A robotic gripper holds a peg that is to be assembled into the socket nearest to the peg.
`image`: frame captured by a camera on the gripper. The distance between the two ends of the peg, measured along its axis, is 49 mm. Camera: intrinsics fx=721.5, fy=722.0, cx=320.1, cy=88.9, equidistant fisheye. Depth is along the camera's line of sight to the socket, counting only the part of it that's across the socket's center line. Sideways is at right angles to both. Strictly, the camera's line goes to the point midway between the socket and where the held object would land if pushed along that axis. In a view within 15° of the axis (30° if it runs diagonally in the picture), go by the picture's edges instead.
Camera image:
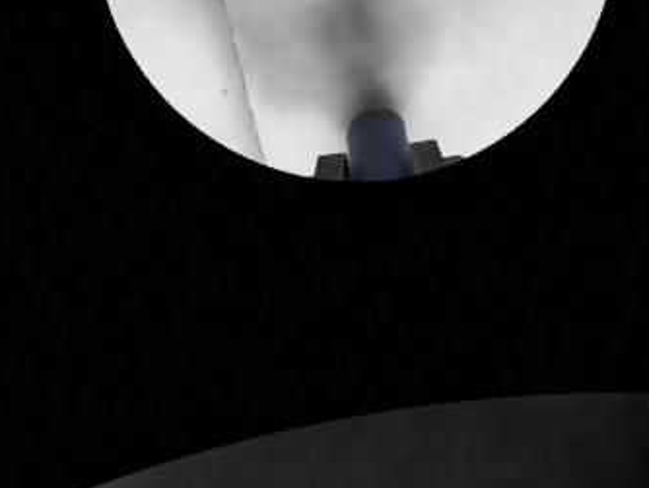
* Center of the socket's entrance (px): [376, 134]
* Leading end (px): [376, 134]
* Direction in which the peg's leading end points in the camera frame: [0.01, -0.45, 0.89]
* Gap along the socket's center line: 3 mm
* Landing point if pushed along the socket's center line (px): [373, 128]
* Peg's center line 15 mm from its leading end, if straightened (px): [390, 169]

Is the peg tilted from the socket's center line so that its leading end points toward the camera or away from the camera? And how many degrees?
Away, 10 degrees

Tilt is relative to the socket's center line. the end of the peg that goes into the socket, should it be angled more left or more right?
left

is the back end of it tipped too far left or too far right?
left

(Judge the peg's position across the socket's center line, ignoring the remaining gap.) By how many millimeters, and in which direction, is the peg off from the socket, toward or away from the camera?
2 mm toward the camera
